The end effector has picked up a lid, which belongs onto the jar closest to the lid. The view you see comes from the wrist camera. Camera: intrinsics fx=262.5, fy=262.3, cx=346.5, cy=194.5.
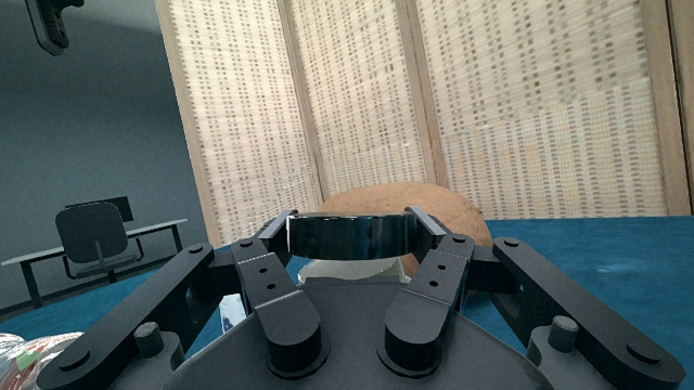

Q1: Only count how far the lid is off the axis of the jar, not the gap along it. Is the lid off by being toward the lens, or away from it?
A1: Toward the lens, 12.1 mm.
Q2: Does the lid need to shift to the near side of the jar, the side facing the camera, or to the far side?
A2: far
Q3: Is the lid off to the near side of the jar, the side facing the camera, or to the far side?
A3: near
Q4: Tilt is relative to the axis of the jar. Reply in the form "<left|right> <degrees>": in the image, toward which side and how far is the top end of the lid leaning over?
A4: right 11
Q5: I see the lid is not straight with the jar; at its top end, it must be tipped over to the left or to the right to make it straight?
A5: It must be tipped to the left.
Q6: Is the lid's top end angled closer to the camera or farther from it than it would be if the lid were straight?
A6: It's angled farther from the camera.
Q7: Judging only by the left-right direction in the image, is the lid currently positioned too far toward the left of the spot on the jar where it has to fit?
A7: No
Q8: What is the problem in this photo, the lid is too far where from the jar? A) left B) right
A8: B
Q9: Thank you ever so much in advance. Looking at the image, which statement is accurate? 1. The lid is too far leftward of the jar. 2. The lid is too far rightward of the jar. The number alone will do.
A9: 2
